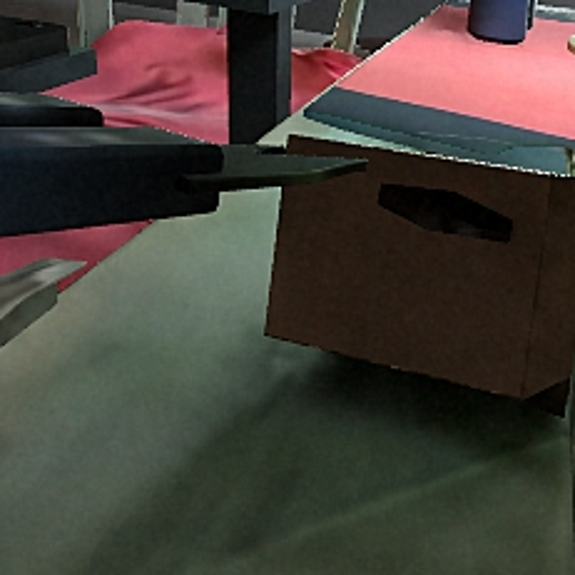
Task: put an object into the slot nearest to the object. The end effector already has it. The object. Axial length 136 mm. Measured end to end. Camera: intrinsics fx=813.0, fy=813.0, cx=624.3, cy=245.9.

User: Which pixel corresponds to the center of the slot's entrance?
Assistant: (443, 211)
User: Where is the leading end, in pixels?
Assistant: (326, 157)
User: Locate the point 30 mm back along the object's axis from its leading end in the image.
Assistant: (131, 167)
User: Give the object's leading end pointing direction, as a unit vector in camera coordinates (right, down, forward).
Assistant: [0.36, -0.14, 0.92]
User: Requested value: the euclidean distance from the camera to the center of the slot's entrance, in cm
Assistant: 14.8 cm
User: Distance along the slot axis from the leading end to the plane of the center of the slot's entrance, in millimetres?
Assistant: 30.4 mm
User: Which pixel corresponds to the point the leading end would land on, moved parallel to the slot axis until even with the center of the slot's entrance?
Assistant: (438, 170)
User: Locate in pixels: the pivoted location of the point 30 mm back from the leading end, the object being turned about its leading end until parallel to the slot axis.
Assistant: (141, 136)
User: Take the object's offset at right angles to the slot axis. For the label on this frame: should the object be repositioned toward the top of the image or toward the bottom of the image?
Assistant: Bottom
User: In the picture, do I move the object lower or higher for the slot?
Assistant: Move it lower in the picture.
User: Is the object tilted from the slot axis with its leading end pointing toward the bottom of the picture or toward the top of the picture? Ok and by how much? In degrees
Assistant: up, 6°
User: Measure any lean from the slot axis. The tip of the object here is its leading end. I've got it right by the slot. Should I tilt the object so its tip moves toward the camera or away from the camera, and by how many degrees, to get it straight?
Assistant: Tip away from the camera, 3°
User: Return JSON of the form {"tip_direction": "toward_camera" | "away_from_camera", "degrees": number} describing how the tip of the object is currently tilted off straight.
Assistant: {"tip_direction": "toward_camera", "degrees": 3}
